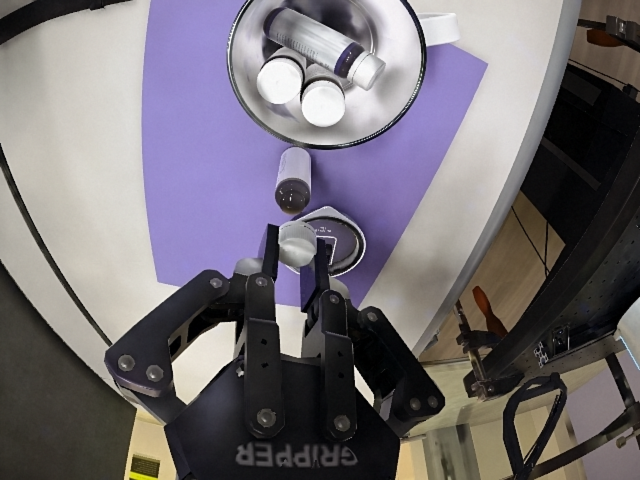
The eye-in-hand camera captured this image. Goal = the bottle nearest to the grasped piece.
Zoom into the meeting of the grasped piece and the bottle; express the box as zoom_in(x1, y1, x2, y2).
zoom_in(250, 170, 370, 290)
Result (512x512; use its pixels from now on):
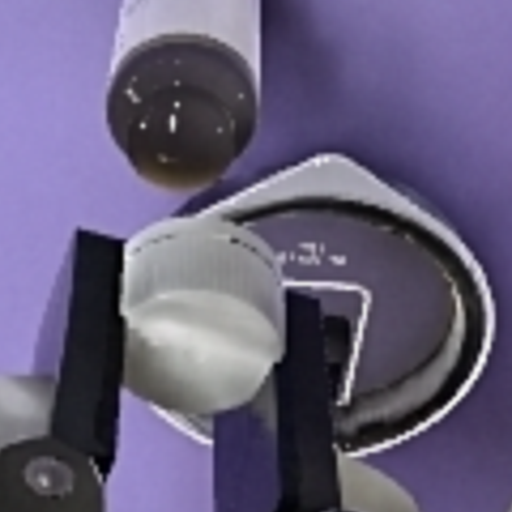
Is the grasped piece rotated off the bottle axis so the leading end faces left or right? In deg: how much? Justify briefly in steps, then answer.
Leading end at (197, 280)
10 mm back along its center line: (195, 336)
If it were straight, that would be at (195, 335)
The difference has a component of 0.3 px right
At about 8.31 px/mm, that's 0.3 / 8.31 = 0.0 mm
Its rear end leans asin(0.0 / 10) = 0° that way
Answer: 0°
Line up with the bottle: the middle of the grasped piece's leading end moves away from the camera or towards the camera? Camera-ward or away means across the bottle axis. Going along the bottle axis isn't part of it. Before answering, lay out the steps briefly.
Leading end at (197, 280), bottle at (180, 149)
Gap along the axis ≈ 35.1 mm
Pushed straight on, it lands at (203, 124)
Its miss has a component of 26.1 px towards the camera
Scale that way ≈ 5.55 px/mm
Offset = 26.1 / 5.55 = 4.7 mm
Answer: away
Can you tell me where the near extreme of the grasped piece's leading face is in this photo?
(201, 214)
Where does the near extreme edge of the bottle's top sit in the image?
(182, 104)
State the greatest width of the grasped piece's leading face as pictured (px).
171 px
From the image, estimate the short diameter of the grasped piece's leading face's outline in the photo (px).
127 px
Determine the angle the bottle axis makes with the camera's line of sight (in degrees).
35°
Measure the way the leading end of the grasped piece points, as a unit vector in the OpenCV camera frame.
[-0.04, -0.68, 0.73]
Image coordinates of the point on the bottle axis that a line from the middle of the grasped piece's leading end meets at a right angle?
(169, 307)
